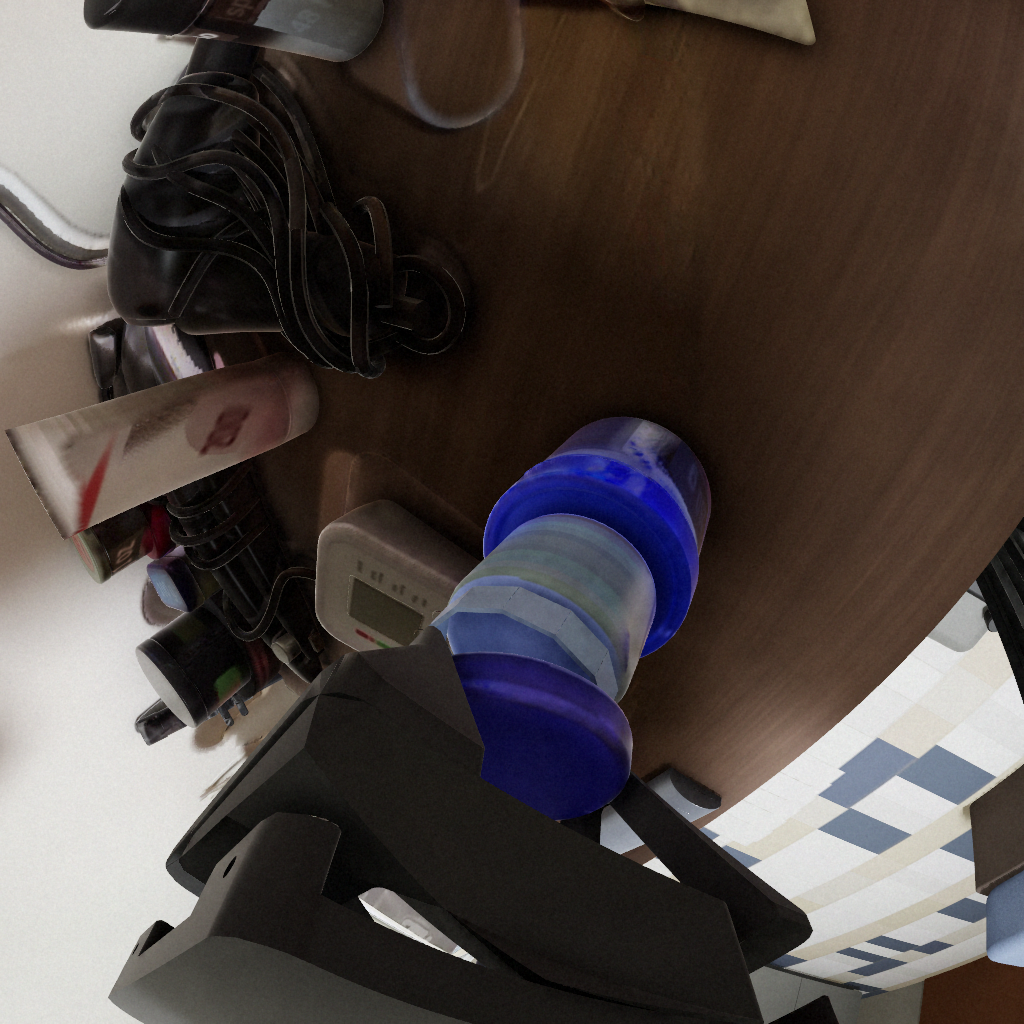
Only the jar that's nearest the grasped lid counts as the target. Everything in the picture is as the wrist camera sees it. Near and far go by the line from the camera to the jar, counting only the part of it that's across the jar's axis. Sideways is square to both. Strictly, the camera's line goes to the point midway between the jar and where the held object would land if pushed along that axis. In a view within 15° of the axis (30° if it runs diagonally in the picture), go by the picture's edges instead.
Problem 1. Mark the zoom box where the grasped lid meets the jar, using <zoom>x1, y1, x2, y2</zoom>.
<zoom>380, 490, 750, 860</zoom>
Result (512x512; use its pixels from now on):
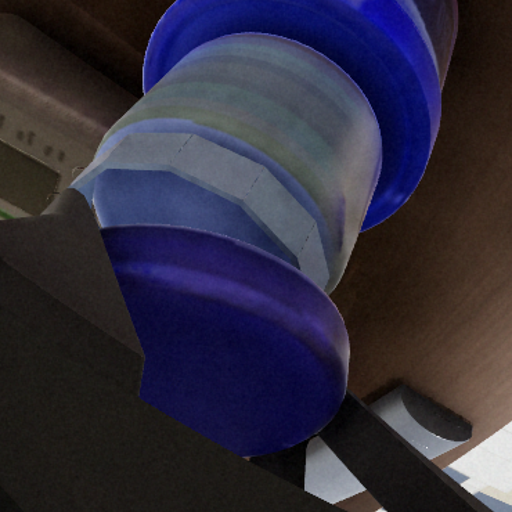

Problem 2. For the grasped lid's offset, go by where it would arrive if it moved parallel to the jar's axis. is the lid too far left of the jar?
no

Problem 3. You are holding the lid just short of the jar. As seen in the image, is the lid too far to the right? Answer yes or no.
Yes

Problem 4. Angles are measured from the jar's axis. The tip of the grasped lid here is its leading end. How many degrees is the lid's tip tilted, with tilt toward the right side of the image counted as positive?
-14°

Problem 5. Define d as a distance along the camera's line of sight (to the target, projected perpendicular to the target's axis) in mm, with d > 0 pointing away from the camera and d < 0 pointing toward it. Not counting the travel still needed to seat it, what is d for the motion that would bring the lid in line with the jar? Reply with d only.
-1.3
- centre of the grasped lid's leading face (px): [188, 329]
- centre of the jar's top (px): [177, 274]
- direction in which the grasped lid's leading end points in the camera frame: [0.20, -0.48, 0.85]
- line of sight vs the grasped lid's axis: 54°
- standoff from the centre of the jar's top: 8.4 mm
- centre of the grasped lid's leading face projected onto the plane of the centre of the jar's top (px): [208, 298]
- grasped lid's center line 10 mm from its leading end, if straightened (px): [163, 368]
